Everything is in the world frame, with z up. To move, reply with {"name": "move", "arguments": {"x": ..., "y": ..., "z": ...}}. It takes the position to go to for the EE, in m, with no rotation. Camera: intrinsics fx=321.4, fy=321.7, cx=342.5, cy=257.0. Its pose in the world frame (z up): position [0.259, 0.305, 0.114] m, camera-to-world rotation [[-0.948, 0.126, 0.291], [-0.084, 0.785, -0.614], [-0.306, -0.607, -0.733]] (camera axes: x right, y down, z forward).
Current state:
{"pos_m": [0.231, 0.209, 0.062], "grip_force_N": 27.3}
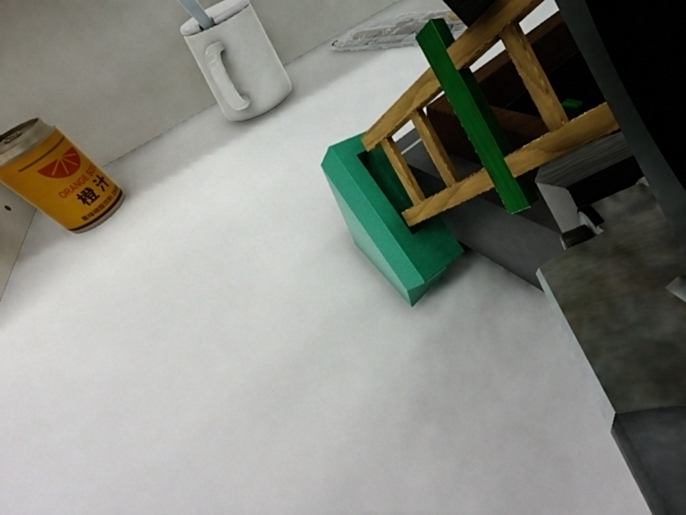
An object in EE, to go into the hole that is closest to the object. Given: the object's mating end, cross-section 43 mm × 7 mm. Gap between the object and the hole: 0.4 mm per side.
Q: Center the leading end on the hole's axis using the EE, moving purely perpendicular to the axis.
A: {"name": "move", "arguments": {"x": 0.229, "y": 0.210, "z": 0.060}}
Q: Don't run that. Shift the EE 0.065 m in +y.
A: {"name": "move", "arguments": {"x": 0.231, "y": 0.274, "z": 0.062}}
